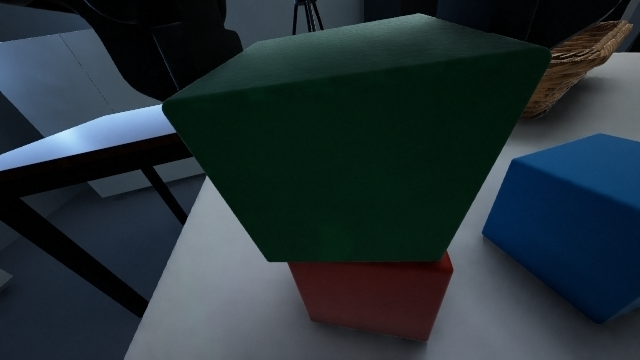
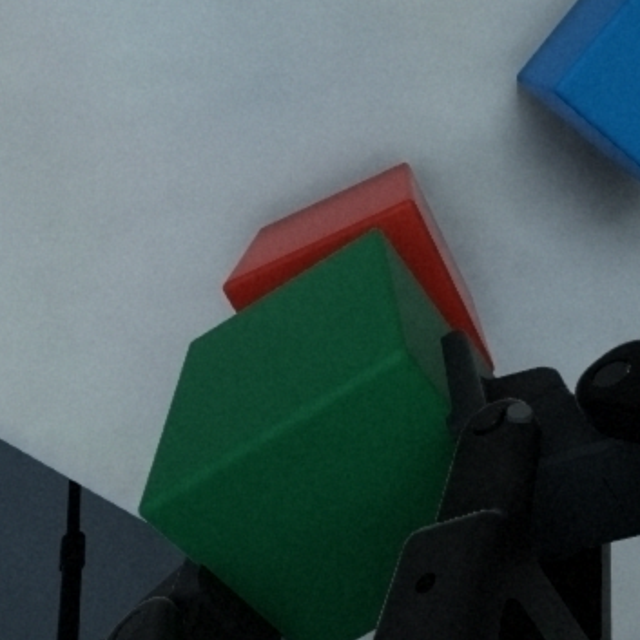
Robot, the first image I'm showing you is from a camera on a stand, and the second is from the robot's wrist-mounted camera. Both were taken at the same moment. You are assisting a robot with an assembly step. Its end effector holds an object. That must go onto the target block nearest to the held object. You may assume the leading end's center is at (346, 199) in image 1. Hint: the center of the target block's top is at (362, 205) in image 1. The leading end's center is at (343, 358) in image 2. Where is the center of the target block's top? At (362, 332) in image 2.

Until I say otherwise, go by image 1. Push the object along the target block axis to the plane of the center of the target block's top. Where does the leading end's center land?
(347, 209)
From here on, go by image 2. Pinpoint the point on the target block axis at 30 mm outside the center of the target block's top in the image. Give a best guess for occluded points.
(357, 396)
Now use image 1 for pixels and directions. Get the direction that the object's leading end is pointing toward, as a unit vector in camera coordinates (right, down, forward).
[0.15, 0.73, 0.67]
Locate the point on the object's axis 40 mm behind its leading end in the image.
(336, 90)
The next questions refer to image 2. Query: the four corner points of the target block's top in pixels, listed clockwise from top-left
(217, 287), (412, 197), (498, 374), (317, 454)
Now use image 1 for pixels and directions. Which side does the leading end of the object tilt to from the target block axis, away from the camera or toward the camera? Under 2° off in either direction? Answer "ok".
away
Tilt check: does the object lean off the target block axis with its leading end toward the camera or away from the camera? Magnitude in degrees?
away, 9°
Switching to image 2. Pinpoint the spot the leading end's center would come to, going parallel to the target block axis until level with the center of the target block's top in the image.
(344, 349)
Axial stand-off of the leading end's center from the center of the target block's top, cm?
0.46 cm
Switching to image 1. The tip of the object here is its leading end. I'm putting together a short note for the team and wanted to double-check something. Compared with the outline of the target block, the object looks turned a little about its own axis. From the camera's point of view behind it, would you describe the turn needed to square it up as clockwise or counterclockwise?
Clockwise
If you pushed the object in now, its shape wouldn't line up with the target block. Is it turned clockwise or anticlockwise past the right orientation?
It's turned anticlockwise past it.
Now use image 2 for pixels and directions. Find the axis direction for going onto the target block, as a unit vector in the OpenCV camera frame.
[-0.07, -0.26, 0.96]
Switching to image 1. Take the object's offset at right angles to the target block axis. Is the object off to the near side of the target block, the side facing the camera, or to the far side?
near
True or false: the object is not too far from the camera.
True
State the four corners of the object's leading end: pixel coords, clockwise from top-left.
(292, 164), (400, 155), (442, 263), (266, 264)
